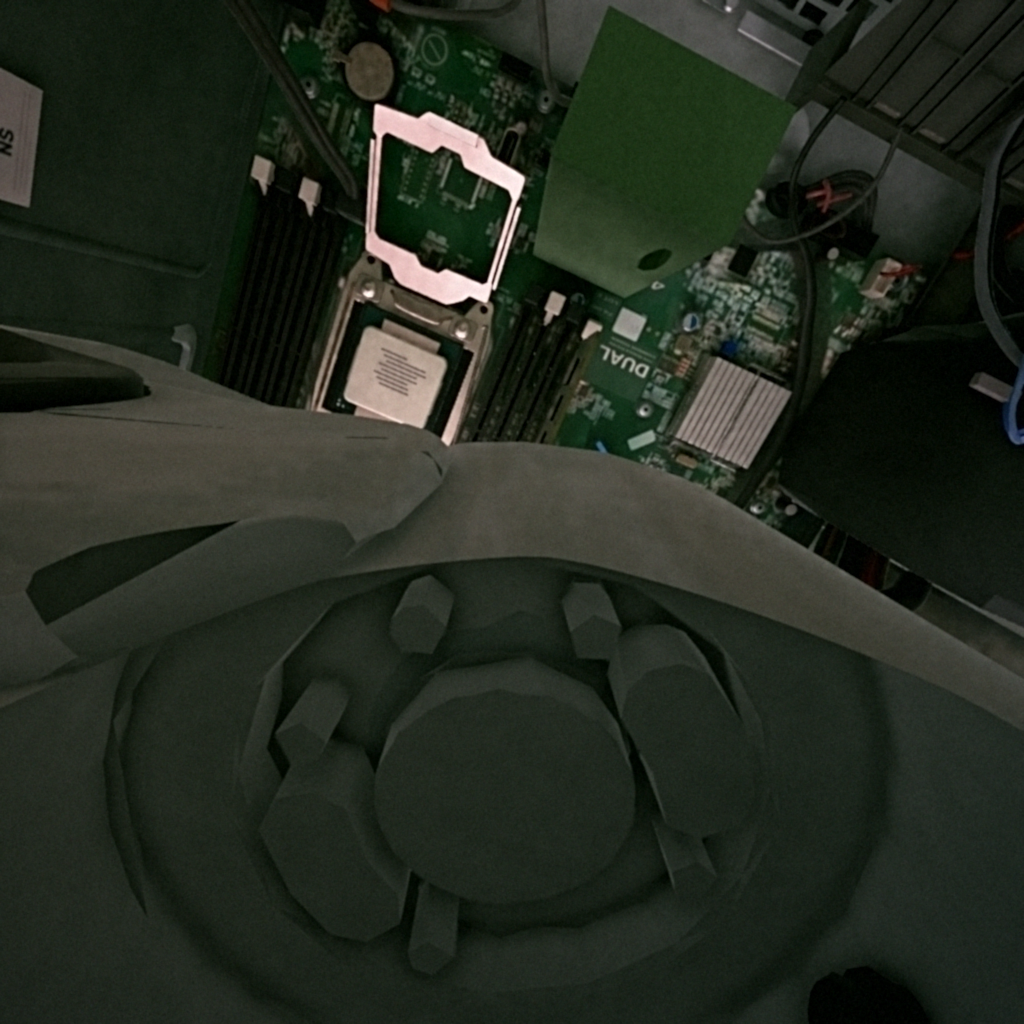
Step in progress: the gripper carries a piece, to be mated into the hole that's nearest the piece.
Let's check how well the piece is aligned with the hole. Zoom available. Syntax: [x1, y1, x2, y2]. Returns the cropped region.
[460, 170, 810, 520]
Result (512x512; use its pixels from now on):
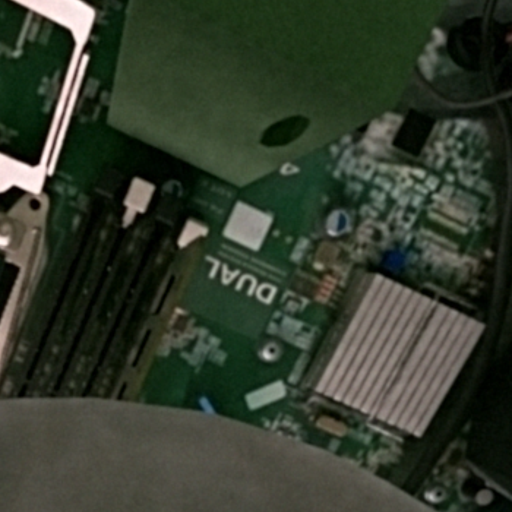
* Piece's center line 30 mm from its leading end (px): (137, 365)
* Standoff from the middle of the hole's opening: 28.3 mm
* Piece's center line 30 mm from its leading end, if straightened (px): (137, 364)
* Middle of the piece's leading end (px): (191, 242)
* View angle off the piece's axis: 80 degrees
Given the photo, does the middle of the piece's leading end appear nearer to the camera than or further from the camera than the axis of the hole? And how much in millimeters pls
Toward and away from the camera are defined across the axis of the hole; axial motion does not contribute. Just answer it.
Nearer, 1.4 mm
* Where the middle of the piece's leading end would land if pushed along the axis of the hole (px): (248, 116)
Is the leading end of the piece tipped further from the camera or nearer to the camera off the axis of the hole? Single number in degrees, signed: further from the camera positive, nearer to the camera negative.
6
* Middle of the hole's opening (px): (282, 132)
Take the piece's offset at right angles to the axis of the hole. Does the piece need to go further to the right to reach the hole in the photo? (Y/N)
Y
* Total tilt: 6 degrees
